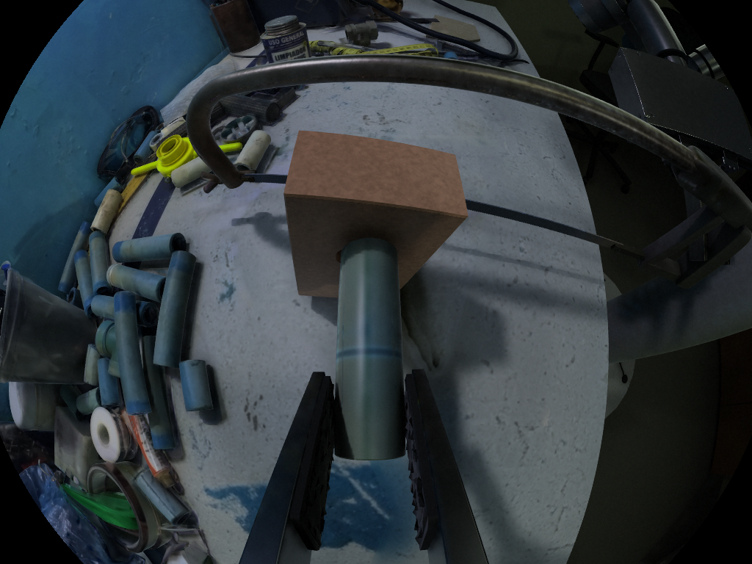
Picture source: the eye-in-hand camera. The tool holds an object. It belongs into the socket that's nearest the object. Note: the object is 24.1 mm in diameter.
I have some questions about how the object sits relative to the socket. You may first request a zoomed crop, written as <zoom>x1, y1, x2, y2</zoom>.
<zoom>240, 130, 630, 520</zoom>
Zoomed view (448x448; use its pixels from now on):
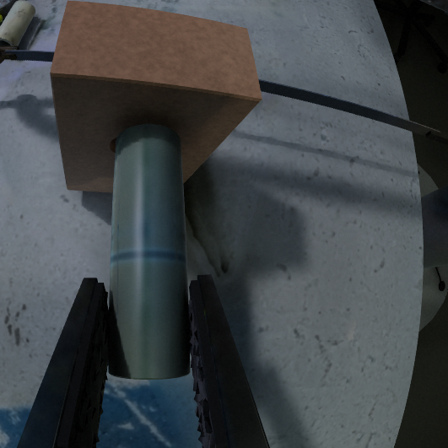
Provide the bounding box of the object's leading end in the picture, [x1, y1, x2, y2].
[116, 122, 180, 158]
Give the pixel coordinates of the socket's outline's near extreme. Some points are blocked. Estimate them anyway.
[139, 133]
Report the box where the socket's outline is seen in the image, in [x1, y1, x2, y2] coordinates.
[109, 133, 169, 158]
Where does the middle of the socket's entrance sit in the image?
[139, 147]
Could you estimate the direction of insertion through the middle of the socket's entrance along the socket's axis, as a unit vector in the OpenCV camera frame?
[0.00, -0.94, 0.34]
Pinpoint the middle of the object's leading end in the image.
[148, 142]
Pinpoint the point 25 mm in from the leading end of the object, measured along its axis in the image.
[148, 204]
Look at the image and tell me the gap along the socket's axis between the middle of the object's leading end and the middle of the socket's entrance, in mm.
4.4
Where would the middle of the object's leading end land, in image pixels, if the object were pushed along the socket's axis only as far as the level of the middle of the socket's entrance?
[148, 131]
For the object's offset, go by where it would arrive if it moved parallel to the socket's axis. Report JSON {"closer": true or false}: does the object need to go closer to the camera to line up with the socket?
{"closer": false}
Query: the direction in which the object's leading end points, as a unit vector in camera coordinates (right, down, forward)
[-0.01, -0.89, 0.46]
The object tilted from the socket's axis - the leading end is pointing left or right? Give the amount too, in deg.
0.2° left
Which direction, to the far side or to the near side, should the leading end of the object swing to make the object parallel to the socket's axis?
Near side
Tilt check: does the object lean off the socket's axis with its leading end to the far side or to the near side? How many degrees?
8.0° to the far side
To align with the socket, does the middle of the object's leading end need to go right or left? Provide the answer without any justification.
Left
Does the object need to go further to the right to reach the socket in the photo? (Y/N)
N
